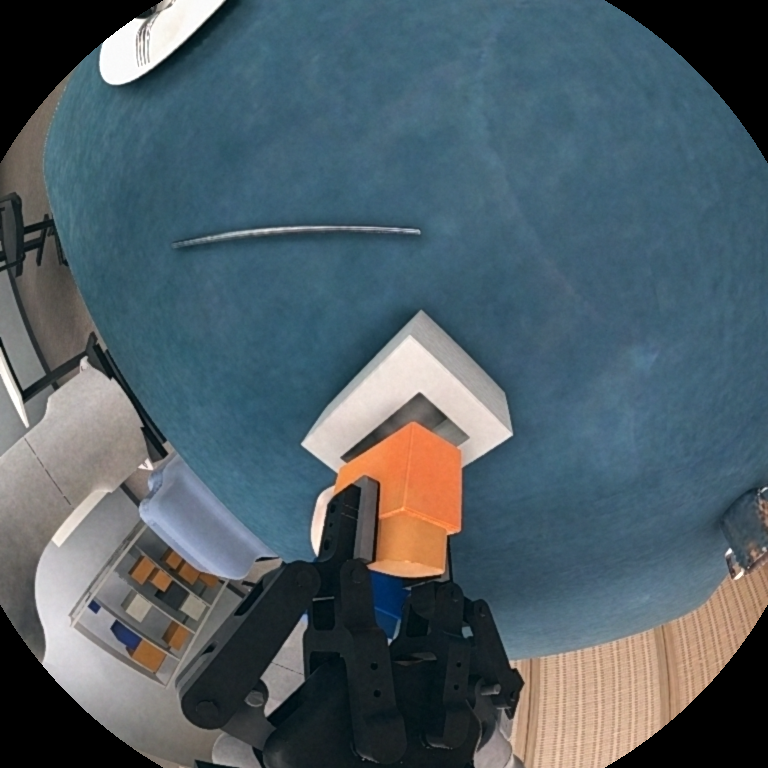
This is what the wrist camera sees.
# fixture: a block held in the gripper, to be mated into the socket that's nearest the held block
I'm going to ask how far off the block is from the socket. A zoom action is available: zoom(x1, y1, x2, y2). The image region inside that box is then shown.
zoom(270, 380, 550, 660)
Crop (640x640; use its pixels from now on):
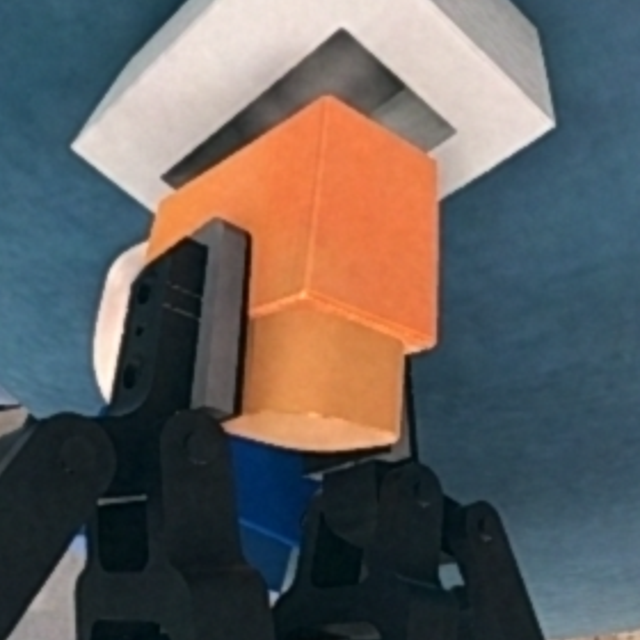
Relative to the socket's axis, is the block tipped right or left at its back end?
Right
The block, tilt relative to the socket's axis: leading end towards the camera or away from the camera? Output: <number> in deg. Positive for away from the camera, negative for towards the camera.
-14
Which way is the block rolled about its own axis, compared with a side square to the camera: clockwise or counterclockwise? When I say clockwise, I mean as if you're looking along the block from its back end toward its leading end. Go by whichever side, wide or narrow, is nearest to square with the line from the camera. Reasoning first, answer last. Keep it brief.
Across its leading end, its midline runs from (230, 156) to (337, 212)
Square to the camera, that would run from (217, 176) to (355, 195)
So it's rolled about 35° clockwise
Answer: Clockwise
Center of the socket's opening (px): (296, 159)
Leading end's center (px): (286, 186)
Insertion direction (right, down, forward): [0.23, -0.48, 0.85]
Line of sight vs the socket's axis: 43°
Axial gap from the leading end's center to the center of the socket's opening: 9.7 mm
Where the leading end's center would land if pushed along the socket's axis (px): (294, 157)
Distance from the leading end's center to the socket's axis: 0.6 mm
